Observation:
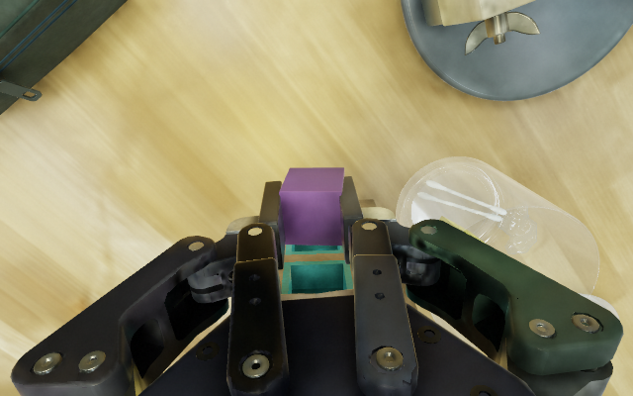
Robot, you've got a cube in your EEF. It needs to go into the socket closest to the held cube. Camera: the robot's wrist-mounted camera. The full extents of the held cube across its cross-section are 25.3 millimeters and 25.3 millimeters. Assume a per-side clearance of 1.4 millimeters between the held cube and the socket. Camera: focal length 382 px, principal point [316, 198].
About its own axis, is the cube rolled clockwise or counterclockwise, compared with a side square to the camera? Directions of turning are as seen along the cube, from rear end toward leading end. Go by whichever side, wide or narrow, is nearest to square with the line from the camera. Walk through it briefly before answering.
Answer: Across its leading end, its midline runs from [289, 229] to [344, 230]
Square to the camera, that would run from [288, 231] to [344, 228]
So it's rolled about 8° clockwise
So: Clockwise
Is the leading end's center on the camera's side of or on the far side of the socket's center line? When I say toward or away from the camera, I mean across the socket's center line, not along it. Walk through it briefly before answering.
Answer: Leading end at [316, 230], socket at [317, 280]
Gap along the axis ≈ 30.4 mm
Pushed straight in, it lands at [318, 285]
Its miss has a component of 5.5 px towards the camera
Scale that way ≈ 1.21 px/mm
Offset = 5.5 / 1.21 = 4.5 mm
So: Camera's side
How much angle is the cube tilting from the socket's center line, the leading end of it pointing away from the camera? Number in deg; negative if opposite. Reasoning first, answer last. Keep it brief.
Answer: If it were straight, the cube would be seen about 62° from end-on
It's seen about 58° from end-on
Its rear end leans 62 - 58 = 4° towards the camera, so its leading end points away from the camera
So: +4
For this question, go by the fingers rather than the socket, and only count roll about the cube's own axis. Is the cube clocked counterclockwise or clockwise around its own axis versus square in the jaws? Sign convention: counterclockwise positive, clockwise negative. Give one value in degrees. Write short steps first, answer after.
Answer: Across its leading end, its midline runs from [289, 229] to [344, 230]
Square in the fingers, that would run from [288, 231] to [344, 228]
So it's rolled about 9° clockwise
So: -9
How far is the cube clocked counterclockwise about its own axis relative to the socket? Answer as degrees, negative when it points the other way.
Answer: -8
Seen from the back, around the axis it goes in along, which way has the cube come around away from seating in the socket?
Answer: Clockwise
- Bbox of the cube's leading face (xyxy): [284, 215, 345, 246]
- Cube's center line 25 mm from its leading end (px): [313, 179]
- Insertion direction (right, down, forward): [0.03, 0.92, 0.39]
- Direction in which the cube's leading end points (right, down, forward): [0.05, 0.89, 0.45]
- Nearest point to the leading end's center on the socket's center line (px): [315, 225]
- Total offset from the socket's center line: 4.5 mm
